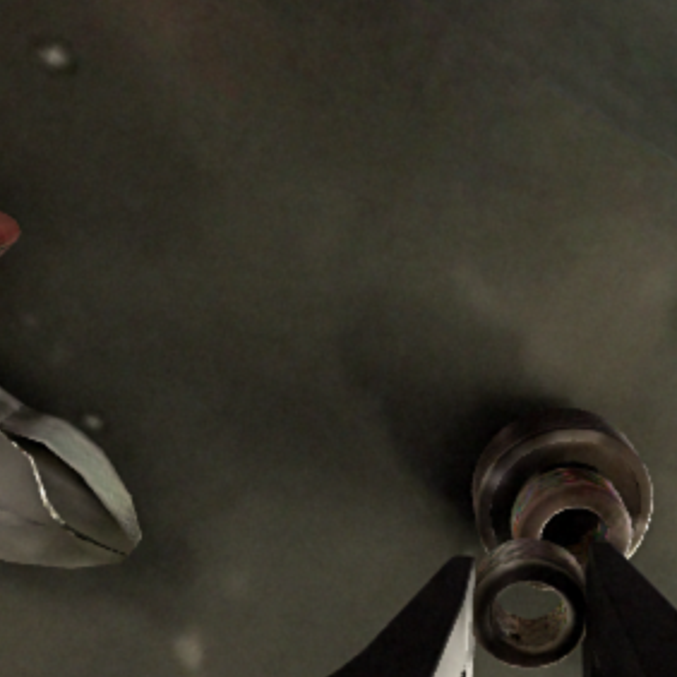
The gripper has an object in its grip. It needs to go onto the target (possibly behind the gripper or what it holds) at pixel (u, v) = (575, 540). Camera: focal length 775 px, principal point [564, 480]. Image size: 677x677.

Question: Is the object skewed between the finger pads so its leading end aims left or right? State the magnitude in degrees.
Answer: 0°
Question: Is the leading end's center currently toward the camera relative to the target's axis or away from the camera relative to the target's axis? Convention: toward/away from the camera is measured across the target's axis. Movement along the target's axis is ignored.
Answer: Toward
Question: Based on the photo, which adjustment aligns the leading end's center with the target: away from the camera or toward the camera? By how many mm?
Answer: 3 mm away
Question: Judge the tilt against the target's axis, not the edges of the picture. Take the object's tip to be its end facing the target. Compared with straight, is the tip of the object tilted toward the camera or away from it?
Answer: The tip is tilted 7° away from the camera.
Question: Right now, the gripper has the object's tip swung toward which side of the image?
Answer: Right
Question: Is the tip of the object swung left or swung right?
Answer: It's swung right.
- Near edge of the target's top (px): [559, 488]
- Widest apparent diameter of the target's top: 120 px
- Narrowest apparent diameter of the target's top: 103 px
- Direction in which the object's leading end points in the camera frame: [-0.04, -0.33, 0.94]
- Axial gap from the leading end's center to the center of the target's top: 13 mm
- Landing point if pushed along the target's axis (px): [518, 544]
